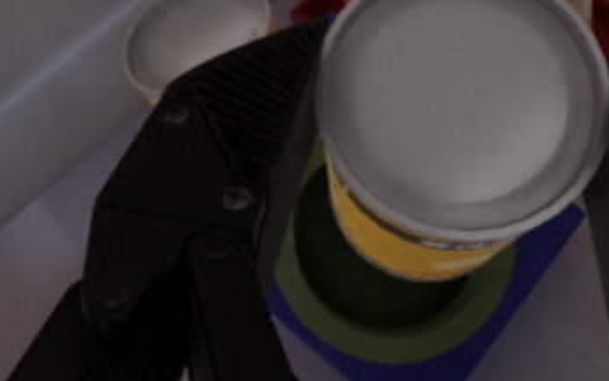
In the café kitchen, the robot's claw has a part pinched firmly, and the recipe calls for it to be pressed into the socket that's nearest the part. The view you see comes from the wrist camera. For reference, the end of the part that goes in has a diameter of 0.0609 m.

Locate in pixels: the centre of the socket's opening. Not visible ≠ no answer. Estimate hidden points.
(392, 231)
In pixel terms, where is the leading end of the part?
(424, 182)
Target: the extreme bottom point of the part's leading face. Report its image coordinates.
(428, 282)
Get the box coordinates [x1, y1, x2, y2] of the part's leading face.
[328, 91, 520, 282]
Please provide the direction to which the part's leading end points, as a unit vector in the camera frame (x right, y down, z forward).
[0.02, 0.36, 0.93]
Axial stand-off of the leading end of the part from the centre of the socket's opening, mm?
Hard to tell when looking along the axis: roughly 0 to 27 mm. A side view would help.
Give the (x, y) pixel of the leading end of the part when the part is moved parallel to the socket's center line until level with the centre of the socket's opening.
(422, 183)
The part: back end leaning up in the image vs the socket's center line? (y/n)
Yes
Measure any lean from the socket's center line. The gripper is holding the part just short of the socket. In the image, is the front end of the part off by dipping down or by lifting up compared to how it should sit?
down
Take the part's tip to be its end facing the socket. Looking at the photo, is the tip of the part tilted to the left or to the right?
To the right.
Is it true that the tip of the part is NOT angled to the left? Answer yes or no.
yes
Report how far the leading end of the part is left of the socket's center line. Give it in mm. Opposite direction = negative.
-10.0
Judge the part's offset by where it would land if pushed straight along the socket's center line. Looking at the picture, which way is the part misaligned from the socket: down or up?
Up
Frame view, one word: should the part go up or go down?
down
